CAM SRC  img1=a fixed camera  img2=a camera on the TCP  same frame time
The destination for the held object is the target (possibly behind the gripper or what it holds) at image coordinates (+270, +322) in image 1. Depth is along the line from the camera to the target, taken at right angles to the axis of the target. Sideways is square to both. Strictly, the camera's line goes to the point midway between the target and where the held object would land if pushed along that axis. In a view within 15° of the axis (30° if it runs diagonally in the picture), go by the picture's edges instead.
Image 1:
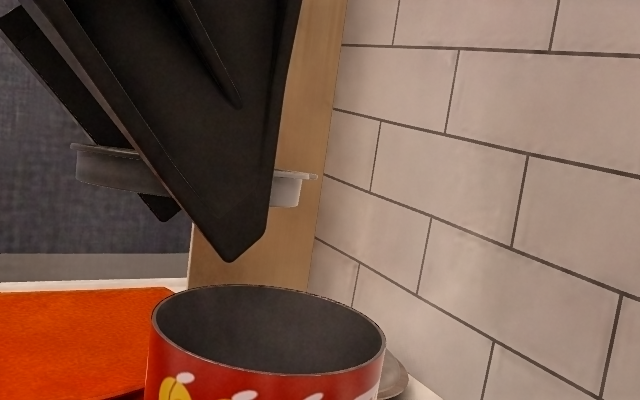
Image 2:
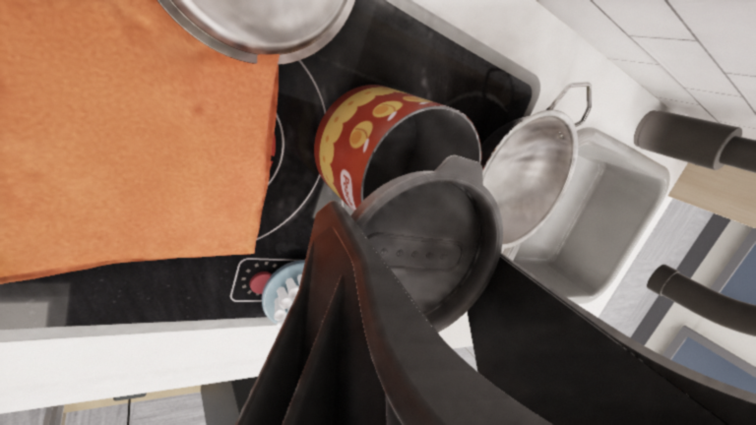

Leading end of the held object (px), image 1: [190, 193]
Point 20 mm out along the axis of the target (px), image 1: [280, 253]
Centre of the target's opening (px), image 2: [425, 180]
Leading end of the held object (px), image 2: [413, 252]
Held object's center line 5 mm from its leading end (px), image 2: [420, 258]
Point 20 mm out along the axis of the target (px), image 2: [454, 198]
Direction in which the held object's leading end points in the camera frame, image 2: [-0.42, -0.37, 0.83]
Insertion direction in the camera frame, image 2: [-0.49, -0.43, 0.76]
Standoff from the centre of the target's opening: 31.3 mm
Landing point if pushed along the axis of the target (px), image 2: [371, 214]
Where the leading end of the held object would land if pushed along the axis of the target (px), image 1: [178, 298]
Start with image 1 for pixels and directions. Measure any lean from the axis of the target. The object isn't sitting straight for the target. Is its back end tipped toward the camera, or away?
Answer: Away
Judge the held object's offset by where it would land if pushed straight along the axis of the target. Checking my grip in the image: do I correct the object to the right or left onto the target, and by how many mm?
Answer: Right, 26.7 mm
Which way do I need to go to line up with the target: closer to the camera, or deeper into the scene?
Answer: Closer to the camera.
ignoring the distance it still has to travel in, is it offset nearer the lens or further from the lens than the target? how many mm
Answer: further from the lens, 11.7 mm
